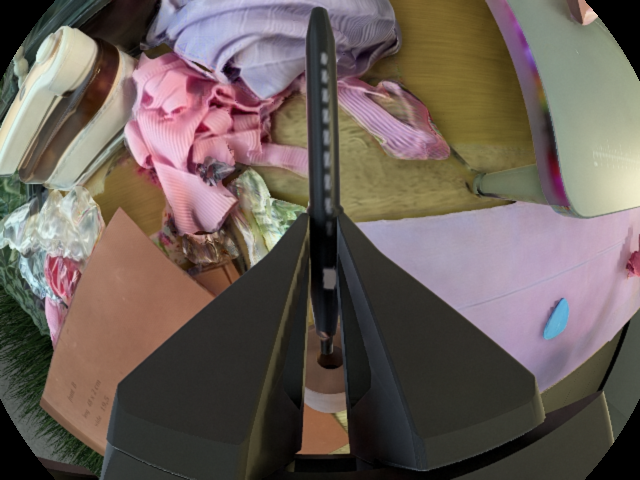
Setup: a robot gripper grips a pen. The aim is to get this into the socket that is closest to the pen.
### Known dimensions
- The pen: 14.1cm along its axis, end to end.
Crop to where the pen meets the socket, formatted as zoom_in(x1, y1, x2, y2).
zoom_in(270, 290, 390, 410)
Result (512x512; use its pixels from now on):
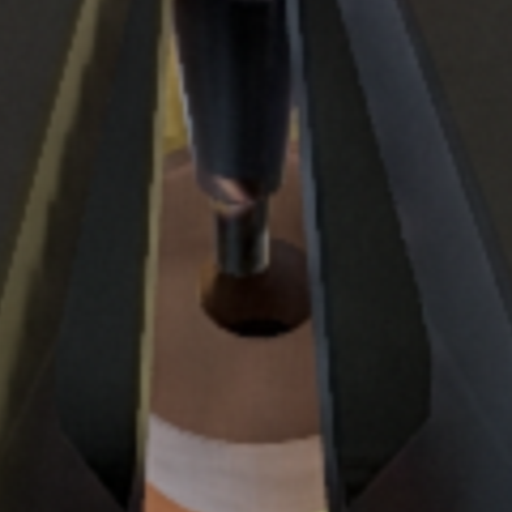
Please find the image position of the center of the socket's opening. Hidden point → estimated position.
[259, 286]
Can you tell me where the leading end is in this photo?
[241, 259]
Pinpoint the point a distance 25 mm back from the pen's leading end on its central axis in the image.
[238, 65]
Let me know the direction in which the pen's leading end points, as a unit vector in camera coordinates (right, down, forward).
[0.03, 0.95, 0.30]
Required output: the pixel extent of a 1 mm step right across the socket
9.4
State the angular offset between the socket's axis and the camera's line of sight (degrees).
29°
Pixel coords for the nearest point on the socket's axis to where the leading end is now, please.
[259, 275]
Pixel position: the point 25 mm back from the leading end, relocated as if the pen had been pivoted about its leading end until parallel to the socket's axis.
[237, 117]
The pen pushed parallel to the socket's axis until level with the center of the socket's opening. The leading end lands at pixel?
[242, 270]
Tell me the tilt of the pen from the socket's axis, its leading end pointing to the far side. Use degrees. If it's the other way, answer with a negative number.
-16
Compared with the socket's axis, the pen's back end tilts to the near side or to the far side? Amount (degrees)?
Far side, 16°
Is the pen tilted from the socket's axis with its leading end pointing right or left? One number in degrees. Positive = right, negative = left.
0
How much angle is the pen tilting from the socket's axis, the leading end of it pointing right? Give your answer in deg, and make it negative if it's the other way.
0
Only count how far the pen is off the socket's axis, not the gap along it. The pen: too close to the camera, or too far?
Too far
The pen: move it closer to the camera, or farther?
Closer
